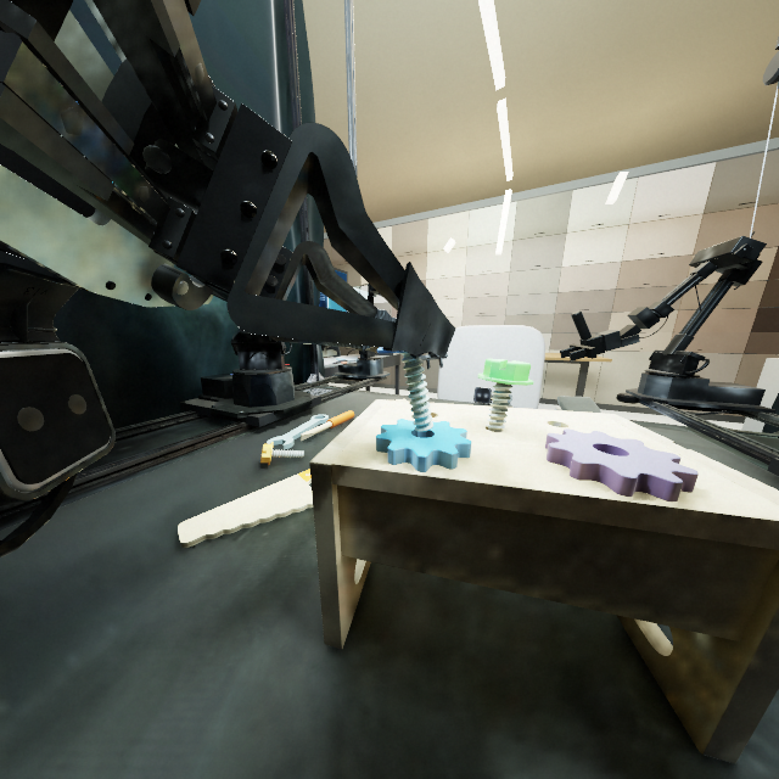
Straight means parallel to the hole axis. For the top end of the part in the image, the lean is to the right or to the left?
left
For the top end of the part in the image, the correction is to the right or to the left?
right
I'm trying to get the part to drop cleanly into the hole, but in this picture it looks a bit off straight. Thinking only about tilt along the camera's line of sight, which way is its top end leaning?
Toward the camera
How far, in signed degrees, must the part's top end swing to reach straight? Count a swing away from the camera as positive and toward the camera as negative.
+4°
